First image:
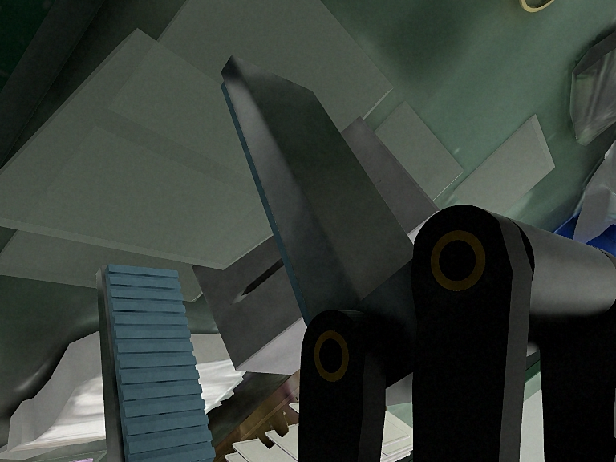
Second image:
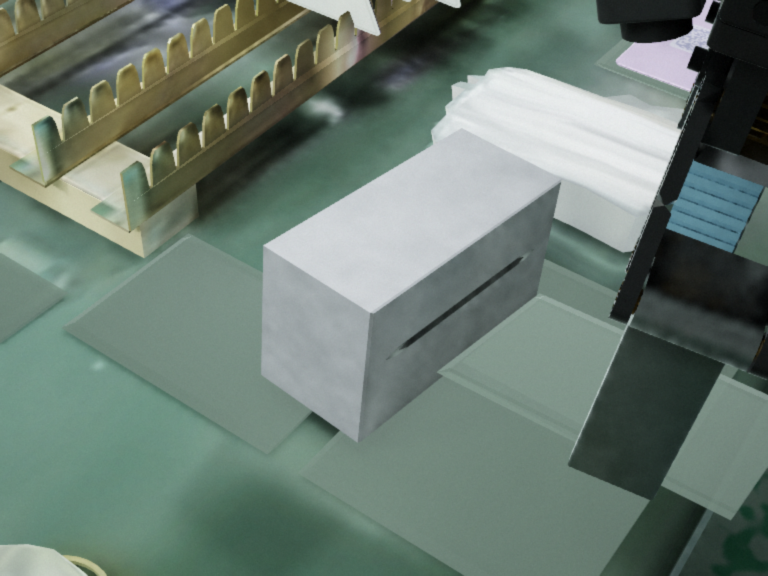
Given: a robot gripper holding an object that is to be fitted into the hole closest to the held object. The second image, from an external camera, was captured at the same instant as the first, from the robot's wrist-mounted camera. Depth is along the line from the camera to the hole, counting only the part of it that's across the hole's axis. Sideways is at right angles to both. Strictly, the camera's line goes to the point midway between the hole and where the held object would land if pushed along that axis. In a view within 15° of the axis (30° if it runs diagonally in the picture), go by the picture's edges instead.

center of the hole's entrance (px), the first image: [302, 245]
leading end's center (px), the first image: [285, 226]
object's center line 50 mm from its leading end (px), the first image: [184, 189]
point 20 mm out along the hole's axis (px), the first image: [274, 230]
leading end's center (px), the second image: [491, 330]
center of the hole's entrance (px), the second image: [464, 300]
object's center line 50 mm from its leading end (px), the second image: [636, 398]
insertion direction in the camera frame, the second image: [-0.76, -0.46, 0.46]
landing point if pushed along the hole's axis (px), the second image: [460, 311]
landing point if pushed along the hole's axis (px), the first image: [301, 236]
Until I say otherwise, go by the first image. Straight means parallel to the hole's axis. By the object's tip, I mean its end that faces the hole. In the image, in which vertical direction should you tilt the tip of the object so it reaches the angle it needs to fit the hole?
Down
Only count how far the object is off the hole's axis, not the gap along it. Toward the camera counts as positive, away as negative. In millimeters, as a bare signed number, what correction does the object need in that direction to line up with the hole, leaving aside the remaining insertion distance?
2.3
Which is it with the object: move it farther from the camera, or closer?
Move it closer to the camera, 2.3 mm.
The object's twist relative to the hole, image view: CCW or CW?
CW
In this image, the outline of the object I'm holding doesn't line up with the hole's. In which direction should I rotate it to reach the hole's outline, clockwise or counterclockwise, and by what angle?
Counterclockwise, 8°.
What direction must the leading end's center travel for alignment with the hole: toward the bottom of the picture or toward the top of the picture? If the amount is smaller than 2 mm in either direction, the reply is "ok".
down
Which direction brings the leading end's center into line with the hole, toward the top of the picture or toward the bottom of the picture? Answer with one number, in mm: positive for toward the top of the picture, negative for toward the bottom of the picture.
-3.1
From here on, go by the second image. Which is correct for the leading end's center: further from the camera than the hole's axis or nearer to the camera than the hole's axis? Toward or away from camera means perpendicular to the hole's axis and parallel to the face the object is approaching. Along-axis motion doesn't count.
further
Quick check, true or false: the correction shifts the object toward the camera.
True
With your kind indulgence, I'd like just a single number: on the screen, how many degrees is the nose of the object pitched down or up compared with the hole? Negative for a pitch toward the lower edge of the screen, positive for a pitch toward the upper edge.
-5°
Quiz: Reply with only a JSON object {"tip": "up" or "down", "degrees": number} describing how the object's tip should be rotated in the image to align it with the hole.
{"tip": "up", "degrees": 5}
